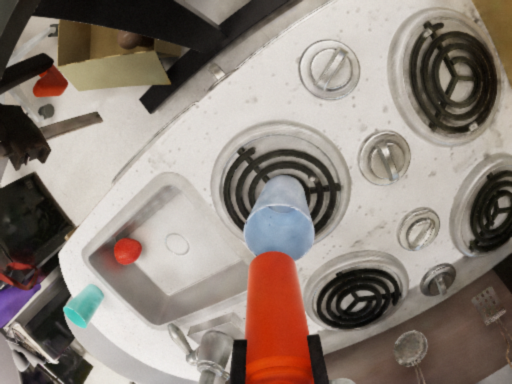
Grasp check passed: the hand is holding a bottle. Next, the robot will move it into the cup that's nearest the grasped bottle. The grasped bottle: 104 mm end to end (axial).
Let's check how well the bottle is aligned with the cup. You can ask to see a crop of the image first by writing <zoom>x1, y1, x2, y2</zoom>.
<zoom>140, 124, 400, 384</zoom>
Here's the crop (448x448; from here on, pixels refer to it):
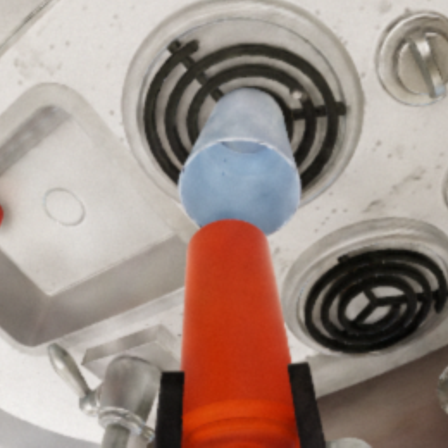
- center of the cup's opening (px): (239, 193)
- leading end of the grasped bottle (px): (228, 250)
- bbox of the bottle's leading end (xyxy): [187, 217, 269, 280]
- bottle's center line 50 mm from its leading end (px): (234, 347)
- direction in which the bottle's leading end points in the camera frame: [0.01, -0.38, 0.93]
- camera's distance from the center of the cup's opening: 17.6 cm
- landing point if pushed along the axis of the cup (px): (229, 238)
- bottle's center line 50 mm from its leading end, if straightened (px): (215, 348)
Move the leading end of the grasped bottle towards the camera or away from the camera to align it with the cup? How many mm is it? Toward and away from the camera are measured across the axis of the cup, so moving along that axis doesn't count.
towards, 23 mm
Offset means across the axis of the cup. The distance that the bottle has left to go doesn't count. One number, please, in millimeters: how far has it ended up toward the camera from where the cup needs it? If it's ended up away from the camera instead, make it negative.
-23 mm
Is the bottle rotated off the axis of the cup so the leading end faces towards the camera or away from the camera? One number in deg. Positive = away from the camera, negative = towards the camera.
1
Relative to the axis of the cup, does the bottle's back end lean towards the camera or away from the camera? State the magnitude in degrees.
towards, 1 degree
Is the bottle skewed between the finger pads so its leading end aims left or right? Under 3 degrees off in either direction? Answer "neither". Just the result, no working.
neither
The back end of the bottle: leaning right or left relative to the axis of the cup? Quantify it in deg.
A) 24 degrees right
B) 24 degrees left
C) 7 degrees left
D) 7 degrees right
D
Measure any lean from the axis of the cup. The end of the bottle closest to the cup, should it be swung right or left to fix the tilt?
It should be swung right.
